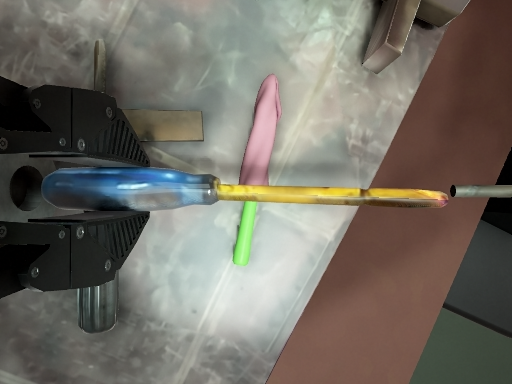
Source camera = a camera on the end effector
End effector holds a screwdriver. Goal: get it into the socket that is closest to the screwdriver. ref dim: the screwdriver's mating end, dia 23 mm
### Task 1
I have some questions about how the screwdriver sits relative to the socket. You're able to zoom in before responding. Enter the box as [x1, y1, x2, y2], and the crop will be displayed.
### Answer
[0, 80, 240, 320]
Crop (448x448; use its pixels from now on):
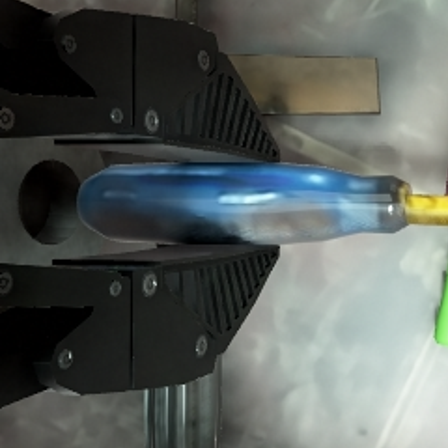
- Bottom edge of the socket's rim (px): (52,245)
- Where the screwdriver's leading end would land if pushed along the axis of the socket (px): (63,202)

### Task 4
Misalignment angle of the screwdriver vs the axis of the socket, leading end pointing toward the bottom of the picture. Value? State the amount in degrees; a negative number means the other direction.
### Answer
0
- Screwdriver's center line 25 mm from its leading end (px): (169,203)
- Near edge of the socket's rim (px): (17,201)

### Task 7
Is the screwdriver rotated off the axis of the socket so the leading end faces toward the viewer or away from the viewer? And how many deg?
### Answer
Toward, 2 deg

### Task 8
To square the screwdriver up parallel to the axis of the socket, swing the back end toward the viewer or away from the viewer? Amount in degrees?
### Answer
Toward, 2 deg

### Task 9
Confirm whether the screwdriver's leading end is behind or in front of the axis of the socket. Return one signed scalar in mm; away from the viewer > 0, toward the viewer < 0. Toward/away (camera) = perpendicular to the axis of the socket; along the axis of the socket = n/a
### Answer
4.3

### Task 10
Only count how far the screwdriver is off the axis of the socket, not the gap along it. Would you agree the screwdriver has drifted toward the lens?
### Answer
No

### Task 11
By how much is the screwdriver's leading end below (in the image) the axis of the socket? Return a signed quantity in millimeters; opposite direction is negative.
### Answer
-0.1
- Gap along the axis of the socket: 8.8 mm
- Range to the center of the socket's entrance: 23.2 cm
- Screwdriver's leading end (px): (90,202)
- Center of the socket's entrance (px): (52,202)
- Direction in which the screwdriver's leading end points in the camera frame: [-1.00, -0.02, 0.08]
